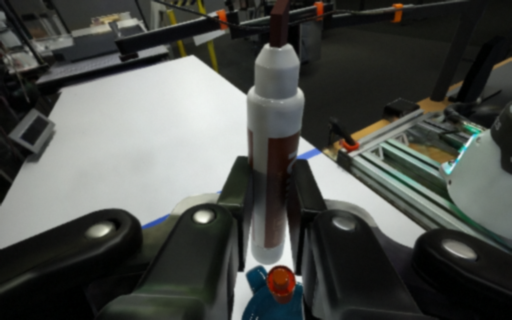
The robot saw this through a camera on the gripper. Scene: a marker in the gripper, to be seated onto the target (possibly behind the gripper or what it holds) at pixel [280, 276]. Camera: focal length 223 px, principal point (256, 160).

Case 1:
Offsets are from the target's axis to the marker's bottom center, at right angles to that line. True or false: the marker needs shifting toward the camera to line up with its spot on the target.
True
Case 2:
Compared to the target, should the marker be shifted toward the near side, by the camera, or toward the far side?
Toward the near side, 3.6 mm.
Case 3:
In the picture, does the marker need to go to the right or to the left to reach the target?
It needs to go to the right.
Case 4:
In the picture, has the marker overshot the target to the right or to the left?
It has overshot to the left.
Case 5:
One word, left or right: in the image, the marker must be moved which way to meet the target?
right
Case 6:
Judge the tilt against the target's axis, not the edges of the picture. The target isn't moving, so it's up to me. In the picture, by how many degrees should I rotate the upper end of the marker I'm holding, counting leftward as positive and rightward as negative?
7°
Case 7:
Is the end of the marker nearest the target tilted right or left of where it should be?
left
